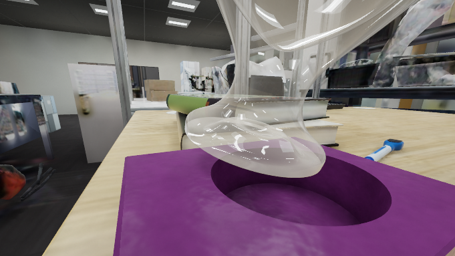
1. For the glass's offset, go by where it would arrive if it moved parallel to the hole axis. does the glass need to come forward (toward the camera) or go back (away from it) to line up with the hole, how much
forward, 8.8 mm
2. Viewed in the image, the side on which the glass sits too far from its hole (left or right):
Left
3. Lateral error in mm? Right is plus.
-15.8 mm
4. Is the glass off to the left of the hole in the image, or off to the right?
It's off to the left.
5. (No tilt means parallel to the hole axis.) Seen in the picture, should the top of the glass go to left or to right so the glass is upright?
left
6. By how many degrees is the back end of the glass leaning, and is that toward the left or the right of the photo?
14°, toward the right.
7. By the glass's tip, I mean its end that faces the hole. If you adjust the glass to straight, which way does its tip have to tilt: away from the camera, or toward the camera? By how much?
Toward the camera, 2 degrees
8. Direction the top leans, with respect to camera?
Toward the camera.
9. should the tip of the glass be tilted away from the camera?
no
